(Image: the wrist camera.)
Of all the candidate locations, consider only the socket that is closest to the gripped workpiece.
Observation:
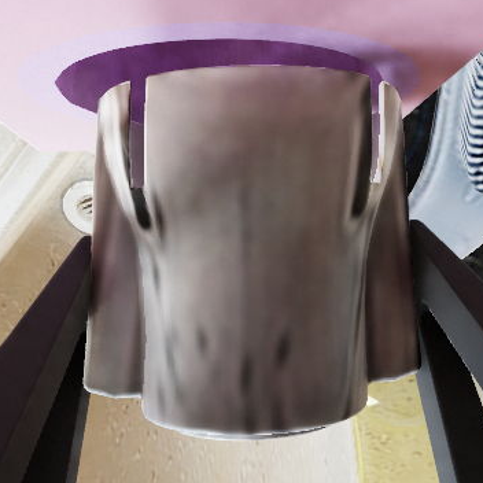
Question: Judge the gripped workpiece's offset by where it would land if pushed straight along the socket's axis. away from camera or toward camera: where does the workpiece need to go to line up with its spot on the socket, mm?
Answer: toward camera, 2.9 mm

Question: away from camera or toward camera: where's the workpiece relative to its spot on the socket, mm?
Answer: away from camera, 2.9 mm

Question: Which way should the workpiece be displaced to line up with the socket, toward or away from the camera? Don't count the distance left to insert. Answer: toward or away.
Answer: toward

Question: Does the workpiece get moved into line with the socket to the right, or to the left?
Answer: left

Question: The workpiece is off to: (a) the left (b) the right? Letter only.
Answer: b

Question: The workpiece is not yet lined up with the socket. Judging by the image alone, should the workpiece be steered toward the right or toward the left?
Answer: Toward the left
